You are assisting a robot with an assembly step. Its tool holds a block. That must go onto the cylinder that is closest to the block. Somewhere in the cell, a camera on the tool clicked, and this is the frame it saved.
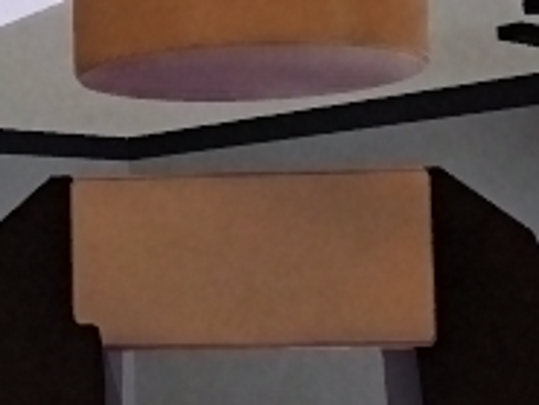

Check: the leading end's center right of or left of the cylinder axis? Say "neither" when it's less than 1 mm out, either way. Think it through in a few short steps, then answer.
Leading end at (247, 190), cylinder at (250, 78)
Gap along the axis ≈ 8.1 mm
Pushed straight on, it lands at (244, 105)
Its miss has a component of 7.3 px left
Scale that way ≈ 11.34 px/mm
Offset = 7.3 / 11.34 = 0.6 mm
So: neither
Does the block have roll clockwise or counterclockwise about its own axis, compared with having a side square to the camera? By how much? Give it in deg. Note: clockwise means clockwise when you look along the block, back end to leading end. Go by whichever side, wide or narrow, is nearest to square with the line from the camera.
0°
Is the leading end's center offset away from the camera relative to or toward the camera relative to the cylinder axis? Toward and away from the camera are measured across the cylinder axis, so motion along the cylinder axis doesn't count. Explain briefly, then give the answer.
Leading end at (247, 190), cylinder at (250, 78)
Gap along the axis ≈ 8.1 mm
Pushed straight on, it lands at (244, 105)
Its miss has a component of 27.2 px away from the camera
Scale that way ≈ 1.63 px/mm
Offset = 27.2 / 1.63 = 16.7 mm
So: Away
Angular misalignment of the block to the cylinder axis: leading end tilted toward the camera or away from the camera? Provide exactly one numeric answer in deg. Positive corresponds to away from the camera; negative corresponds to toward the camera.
3
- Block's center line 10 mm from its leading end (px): (251, 297)
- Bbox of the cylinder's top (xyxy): [74, 45, 430, 103]
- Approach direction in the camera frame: [-0.02, -0.99, 0.13]
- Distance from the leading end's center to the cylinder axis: 16.7 mm
